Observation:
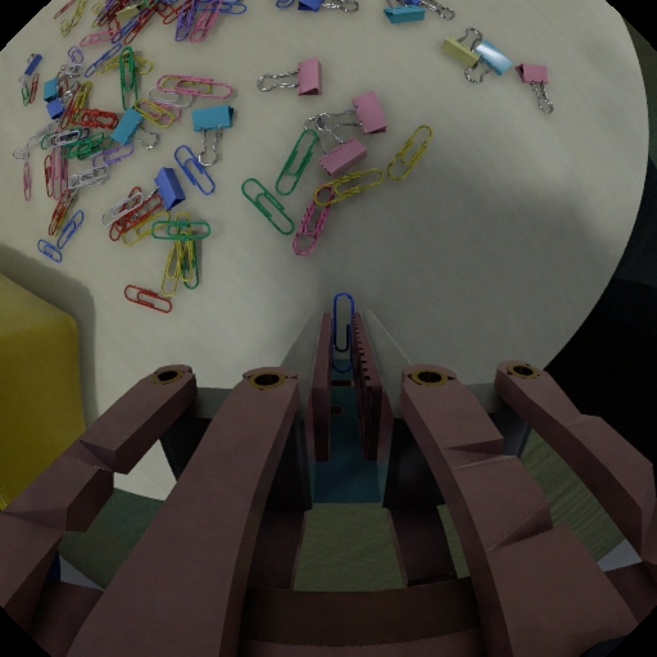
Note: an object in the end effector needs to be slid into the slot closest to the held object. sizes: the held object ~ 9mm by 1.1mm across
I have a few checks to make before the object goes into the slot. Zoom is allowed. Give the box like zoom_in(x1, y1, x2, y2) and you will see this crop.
zoom_in(270, 290, 400, 420)
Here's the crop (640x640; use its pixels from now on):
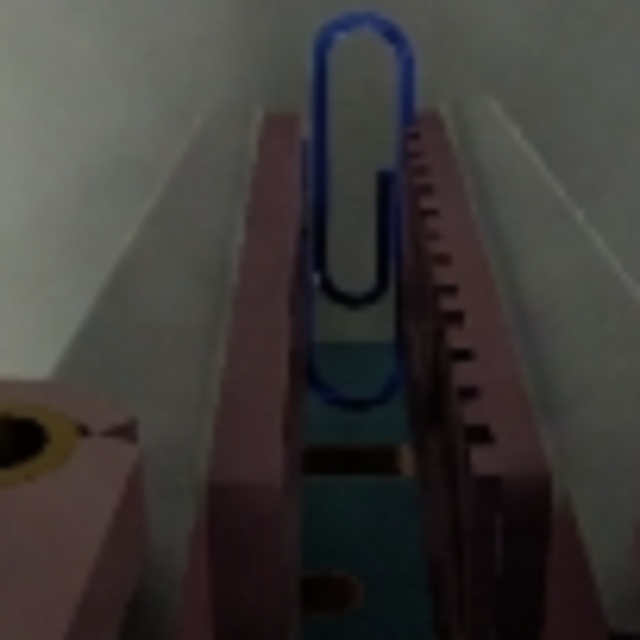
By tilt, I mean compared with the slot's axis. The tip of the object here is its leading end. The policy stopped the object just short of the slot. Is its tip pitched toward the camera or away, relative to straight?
Its tip is pitched away from the camera.
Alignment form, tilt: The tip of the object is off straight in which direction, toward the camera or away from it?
The tip is off straight by 10° away from the camera.
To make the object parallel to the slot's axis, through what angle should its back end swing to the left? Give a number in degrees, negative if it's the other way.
0
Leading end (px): (353, 408)
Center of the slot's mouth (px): (324, 459)
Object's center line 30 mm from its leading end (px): (351, 59)
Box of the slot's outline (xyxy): [241, 444, 407, 474]
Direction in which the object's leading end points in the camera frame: [0.02, 0.90, 0.44]
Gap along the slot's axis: 4.6 mm
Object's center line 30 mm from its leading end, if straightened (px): (353, 40)
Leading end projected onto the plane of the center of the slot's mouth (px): (353, 459)
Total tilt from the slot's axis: 10°
